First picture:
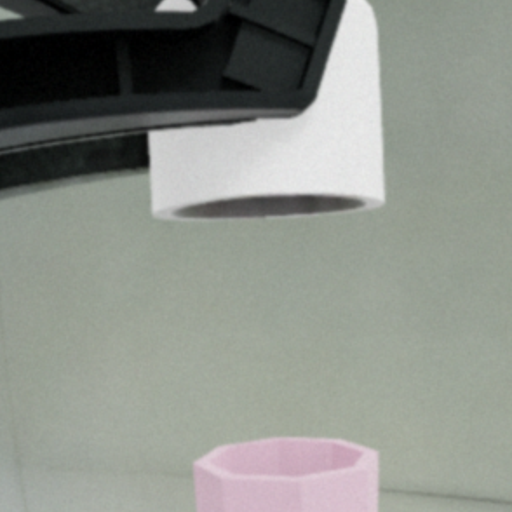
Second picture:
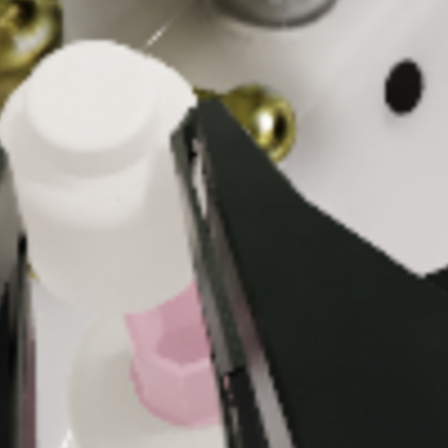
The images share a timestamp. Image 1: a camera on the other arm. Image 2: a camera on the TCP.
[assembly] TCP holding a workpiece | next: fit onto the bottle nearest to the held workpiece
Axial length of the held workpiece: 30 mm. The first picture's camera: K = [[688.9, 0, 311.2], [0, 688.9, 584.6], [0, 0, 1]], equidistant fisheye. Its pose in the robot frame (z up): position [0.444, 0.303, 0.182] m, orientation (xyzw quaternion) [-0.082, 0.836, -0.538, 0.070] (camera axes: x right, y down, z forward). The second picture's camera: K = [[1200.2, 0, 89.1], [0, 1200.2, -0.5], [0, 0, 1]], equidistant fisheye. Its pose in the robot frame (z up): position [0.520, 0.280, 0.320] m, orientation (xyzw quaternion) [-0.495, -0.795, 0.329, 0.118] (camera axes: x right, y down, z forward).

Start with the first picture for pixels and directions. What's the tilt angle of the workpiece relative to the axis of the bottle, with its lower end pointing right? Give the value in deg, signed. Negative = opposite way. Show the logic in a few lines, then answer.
Lower end at [268, 207]
10 mm back along its center line: [264, 117]
If it were straight, that would be at [265, 117]
The difference has a component of 1.0 px left
At about 9.83 px/mm, that's 1.0 / 9.83 = 0.1 mm
Its tail end leans asin(0.1 / 10) = 1° that way, so its lower end points right
=> 1

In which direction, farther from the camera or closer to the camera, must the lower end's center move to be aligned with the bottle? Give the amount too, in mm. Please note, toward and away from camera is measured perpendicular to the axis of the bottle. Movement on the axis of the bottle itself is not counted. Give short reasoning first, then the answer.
The first picture: lower end at [268, 207], bottle at [285, 455]
The second picture: lower end at [119, 228], bottle at [186, 316]
Let g be the gap along the axis, d the offset away from the first picture's camera, and s the offset to the right in the first picture
s ≈ -0.8 mm
In the first picture it looks 26.1 mm out along the axis: 0.97 g + 0.23 d = 26.1
In the second picture it looks -6.4 mm across the axis (right is positive): -0.94 d + 0.34 s = -6.4
Solving: g = 25.4 mm, d = 6.5 mm
=> 6.5 mm closer

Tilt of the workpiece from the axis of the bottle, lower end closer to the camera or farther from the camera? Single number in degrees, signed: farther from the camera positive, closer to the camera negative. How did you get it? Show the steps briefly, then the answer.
If it were straight, the workpiece would be seen about 97° from end-on
It's seen about 96° from end-on
Its tail end leans 97 - 96 = 1° closer to the camera, so its lower end points farther from the camera
=> 1

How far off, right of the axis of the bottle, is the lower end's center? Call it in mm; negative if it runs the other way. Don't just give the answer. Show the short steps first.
Lower end at [268, 207], bottle at [285, 455]
Gap along the axis ≈ 25.3 mm
Pushed straight on, it lands at [277, 442]
Its miss has a component of 7.6 px left
Scale that way ≈ 9.63 px/mm
Offset = 7.6 / 9.63 = 0.8 mm
=> -0.8
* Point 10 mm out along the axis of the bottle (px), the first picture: [281, 356]
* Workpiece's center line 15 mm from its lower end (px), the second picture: [105, 165]
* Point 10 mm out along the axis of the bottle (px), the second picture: [181, 284]
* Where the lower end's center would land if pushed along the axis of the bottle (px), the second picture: [140, 314]

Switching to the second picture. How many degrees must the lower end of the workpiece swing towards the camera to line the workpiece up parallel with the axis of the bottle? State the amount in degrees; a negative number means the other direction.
1

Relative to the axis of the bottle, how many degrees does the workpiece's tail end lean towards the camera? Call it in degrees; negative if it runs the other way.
1
